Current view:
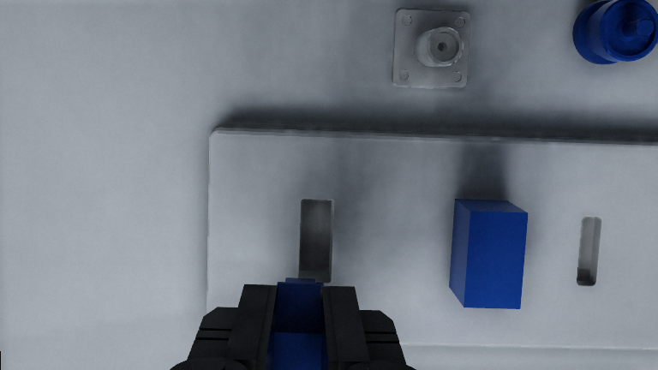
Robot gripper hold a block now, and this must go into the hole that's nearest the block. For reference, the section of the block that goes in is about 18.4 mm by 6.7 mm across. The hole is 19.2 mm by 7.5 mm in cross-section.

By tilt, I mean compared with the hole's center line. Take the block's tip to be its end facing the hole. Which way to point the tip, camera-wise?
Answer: Toward the camera.
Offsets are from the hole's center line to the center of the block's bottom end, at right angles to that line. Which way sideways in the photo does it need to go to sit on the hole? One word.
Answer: right
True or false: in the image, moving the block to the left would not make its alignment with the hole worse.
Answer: False
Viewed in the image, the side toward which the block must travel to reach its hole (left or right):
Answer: Right
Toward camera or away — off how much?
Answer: 16 mm away from the camera.
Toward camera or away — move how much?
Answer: 16 mm toward the camera.
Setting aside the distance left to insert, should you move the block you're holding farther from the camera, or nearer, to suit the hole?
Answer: Nearer
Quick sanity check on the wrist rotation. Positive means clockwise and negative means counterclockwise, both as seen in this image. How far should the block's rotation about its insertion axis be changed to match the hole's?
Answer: -2°
